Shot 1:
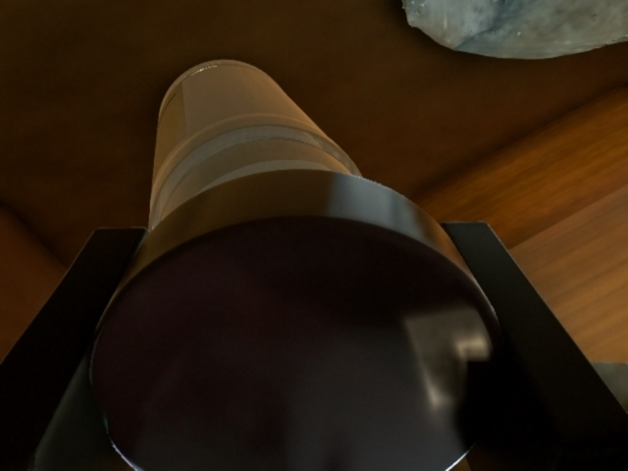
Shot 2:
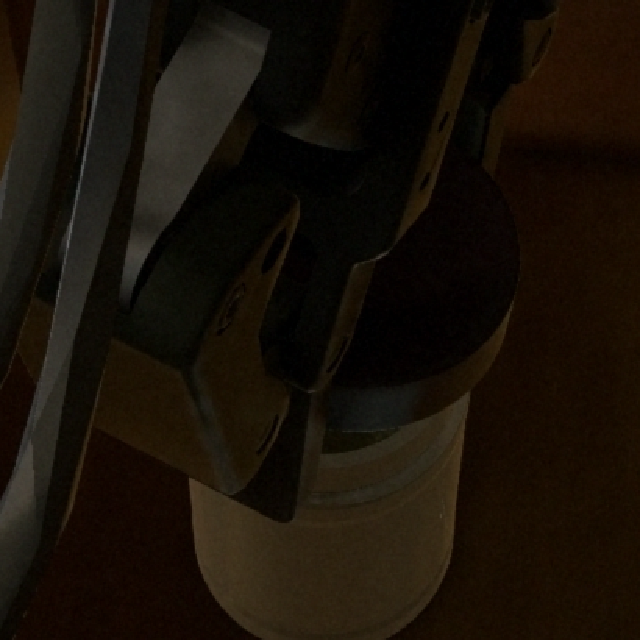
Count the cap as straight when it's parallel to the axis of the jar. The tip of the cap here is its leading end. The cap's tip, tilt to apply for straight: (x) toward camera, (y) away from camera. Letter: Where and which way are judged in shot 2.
y

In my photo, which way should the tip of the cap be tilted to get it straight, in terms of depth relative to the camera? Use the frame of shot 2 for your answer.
Away from the camera

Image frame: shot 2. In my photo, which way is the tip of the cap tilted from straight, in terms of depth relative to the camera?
Toward the camera

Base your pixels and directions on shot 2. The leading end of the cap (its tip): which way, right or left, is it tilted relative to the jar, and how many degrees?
Left, 7°

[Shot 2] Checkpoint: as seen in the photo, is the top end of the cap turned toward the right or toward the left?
right

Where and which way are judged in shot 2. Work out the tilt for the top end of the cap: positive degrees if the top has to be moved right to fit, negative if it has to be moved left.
-7°

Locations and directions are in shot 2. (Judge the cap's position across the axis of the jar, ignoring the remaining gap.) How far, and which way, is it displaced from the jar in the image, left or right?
3.0 mm right

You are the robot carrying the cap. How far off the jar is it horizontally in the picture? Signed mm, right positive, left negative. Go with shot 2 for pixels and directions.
+3.0 mm

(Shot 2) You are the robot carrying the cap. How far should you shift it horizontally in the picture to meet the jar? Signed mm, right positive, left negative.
-3.0 mm
